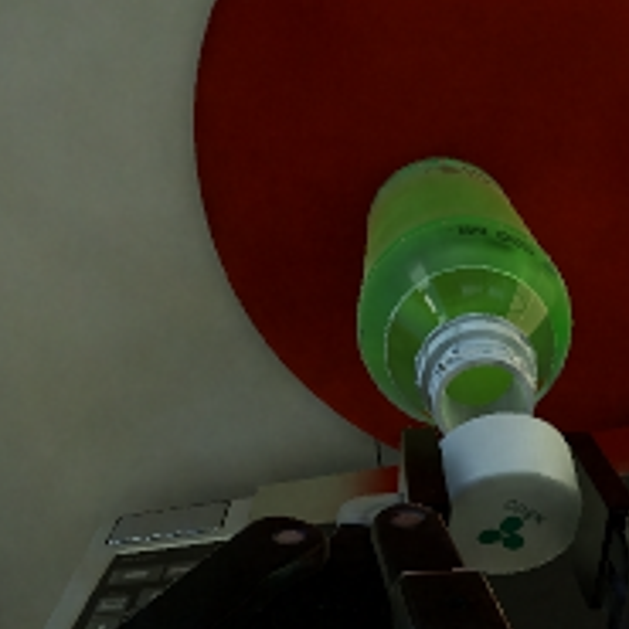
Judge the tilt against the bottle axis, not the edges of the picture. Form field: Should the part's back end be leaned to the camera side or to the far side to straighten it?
The back end should be leaned 14° to the camera side.
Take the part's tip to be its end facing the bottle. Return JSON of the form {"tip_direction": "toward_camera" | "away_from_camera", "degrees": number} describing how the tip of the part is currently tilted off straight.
{"tip_direction": "toward_camera", "degrees": 14}
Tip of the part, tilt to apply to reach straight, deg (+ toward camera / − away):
-14°
